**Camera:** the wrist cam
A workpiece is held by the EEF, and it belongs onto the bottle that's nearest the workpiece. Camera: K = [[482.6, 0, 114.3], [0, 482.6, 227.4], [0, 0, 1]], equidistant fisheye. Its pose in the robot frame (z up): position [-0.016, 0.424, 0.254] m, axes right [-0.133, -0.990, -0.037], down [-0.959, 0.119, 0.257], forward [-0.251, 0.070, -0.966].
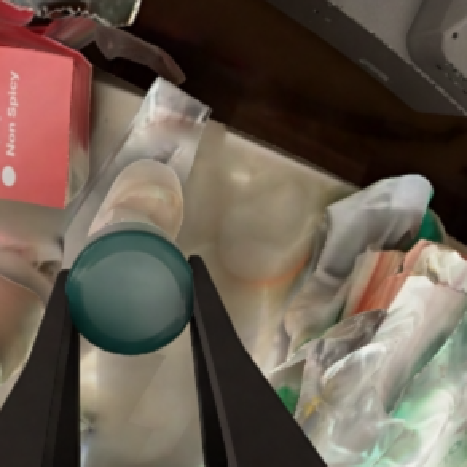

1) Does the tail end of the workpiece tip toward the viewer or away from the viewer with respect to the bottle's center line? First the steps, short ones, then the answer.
Leading end at (130, 276)
20 mm back along its center line: (131, 295)
If it were straight, that would be at (129, 302)
The difference has a component of 7.1 px toward the viewer
At about 3.38 px/mm, that's 7.1 / 3.38 = 2.1 mm
Its tail end leans asin(2.1 / 20) = 6° that way, so its leading end points away from the viewer
=> Toward
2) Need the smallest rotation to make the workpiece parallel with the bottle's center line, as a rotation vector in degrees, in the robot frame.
[-2, -6, 0]
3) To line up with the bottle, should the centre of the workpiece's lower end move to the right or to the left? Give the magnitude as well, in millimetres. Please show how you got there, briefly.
Leading end at (130, 276), bottle at (124, 256)
Gap along the axis ≈ 28.3 mm
Pushed straight on, it lands at (130, 249)
Its miss has a component of 5.9 px to the right
Scale that way ≈ 2.73 px/mm
Offset = 5.9 / 2.73 = 2.2 mm
=> 2.2 mm left
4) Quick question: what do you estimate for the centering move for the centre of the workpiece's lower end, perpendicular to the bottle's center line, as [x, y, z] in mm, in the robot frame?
[-2.7, 2.6, 0.0]
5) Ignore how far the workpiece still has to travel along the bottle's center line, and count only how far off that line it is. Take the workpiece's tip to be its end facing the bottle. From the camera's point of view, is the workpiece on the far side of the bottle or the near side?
The near side
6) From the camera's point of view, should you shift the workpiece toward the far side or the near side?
The far side
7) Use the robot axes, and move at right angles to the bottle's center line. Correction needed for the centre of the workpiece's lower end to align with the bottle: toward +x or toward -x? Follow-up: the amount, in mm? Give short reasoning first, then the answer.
Move to the right ≈ -2.2 mm, along [-0.16, -0.99, 0.00]
Move away from the viewer ≈ 3.1 mm, along [-0.99, 0.16, 0.00]
x: -2.2 × -0.16 + 3.1 × -0.99 = -2.7 mm
=> 2.7 mm -x
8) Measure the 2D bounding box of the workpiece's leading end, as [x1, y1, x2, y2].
[73, 219, 186, 329]
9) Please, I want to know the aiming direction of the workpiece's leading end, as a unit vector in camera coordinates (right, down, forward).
[0.02, -0.16, 0.99]
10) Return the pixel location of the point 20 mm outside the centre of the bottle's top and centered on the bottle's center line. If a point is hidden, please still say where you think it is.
(123, 276)
